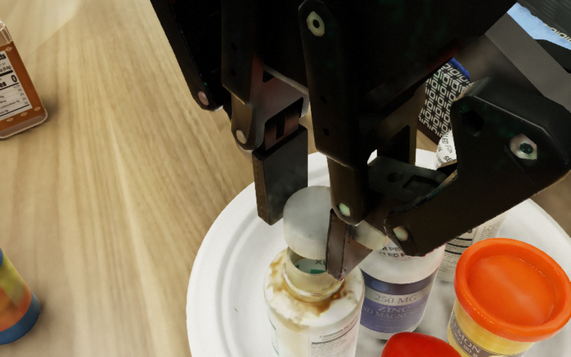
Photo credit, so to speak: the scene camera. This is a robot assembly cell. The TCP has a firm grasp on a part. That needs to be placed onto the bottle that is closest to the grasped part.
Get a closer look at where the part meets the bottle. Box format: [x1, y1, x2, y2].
[250, 170, 380, 300]
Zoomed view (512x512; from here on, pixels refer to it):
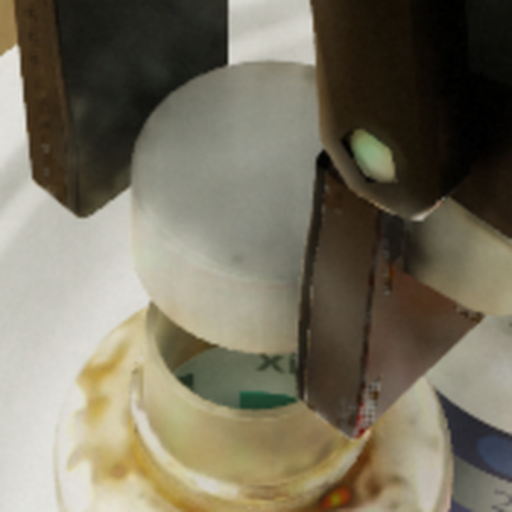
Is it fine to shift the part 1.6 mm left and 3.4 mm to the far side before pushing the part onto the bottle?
No. That move goes the wrong way. Shift the part 1.6 mm left and 3.4 mm to the near side. Then guide it straight on.
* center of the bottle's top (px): x=251, y=326
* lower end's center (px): x=270, y=238
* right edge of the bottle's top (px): x=362, y=330
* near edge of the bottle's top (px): x=249, y=420
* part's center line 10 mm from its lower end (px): x=272, y=171
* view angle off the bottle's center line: 35 degrees
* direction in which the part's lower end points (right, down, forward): [0.03, 0.68, 0.73]
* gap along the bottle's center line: 9.7 mm
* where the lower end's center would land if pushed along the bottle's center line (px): x=268, y=298
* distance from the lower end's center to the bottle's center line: 3.7 mm
